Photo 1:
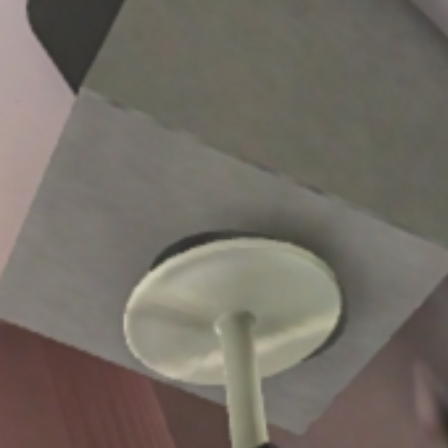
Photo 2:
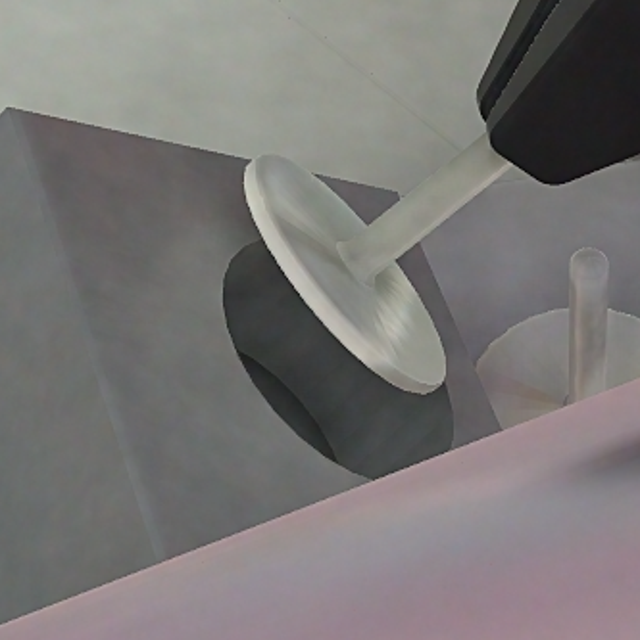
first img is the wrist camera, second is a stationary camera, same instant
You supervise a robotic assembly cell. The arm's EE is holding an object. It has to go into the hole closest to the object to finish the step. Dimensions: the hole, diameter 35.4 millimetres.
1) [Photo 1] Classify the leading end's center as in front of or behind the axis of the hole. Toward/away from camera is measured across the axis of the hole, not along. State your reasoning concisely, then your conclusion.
Photo 1: leading end at (233, 309), hole at (246, 302)
Photo 2: leading end at (338, 277), hole at (340, 357)
Let g be the gap along the axis, d the offset away from photo 1's camera, and s the offset to the right in photo 1
s ≈ -1.9 mm
In photo 1 it looks 1.6 mm out along the axis: 0.8 g + 0.6 d = 1.6
In photo 2 it looks -7.2 mm across the axis (down is positive): 0.95 d + 0.32 s = -7.2
Solving: g = 7.2 mm, d = -6.9 mm
Final answer: in front
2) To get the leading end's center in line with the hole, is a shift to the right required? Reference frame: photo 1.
yes
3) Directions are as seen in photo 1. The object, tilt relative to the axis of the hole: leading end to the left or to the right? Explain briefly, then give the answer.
Leading end at (233, 309)
20 mm back along its center line: (248, 426)
If it were straight, that would be at (208, 425)
The difference has a component of 39.3 px to the right
At about 6.95 px/mm, that's 39.3 / 6.95 = 5.7 mm
Its back end leans asin(5.7 / 20) = 17° that way, so its leading end points to the left
Final answer: left
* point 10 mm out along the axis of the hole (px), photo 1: (236, 352)
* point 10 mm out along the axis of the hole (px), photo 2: (392, 310)
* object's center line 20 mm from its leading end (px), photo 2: (465, 175)
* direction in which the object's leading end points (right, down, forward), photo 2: [-0.73, 0.63, 0.25]
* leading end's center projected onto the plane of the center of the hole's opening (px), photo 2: (301, 311)
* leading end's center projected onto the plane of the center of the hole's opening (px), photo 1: (241, 273)
